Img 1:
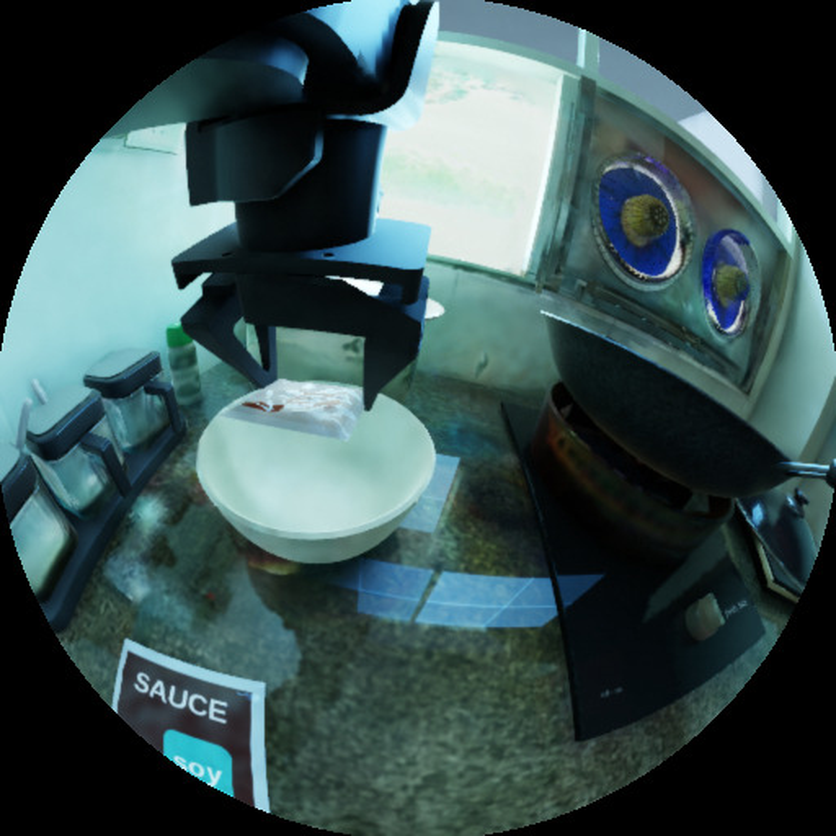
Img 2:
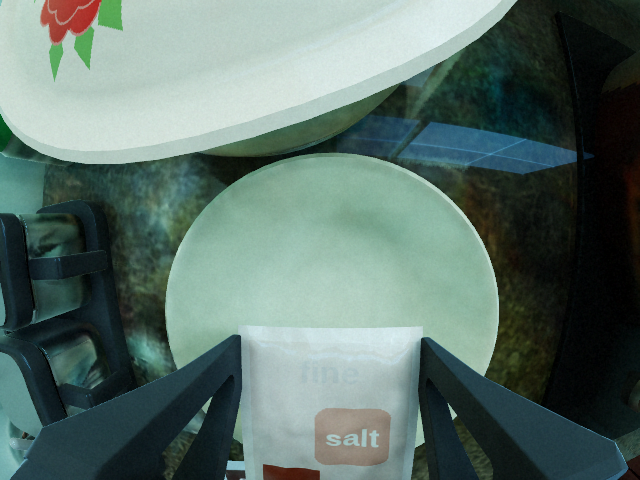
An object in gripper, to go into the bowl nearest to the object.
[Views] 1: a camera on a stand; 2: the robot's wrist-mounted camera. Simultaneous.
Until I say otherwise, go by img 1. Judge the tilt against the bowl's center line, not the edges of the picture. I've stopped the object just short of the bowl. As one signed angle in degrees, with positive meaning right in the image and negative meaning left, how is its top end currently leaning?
4°

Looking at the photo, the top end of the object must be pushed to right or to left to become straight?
left

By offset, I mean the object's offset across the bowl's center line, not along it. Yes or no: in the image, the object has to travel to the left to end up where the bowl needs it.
No

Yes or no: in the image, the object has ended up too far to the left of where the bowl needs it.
Yes

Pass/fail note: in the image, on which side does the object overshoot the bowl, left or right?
Left

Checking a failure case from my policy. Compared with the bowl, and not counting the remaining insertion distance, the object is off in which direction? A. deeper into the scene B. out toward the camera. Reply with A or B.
B

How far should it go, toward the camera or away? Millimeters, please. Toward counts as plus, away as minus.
-18.5 mm

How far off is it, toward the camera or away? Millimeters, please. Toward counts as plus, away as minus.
+18.5 mm

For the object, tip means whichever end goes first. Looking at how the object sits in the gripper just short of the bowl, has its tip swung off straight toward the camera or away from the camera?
Its tip has swung 11° toward the camera.

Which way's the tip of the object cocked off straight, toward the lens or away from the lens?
Toward
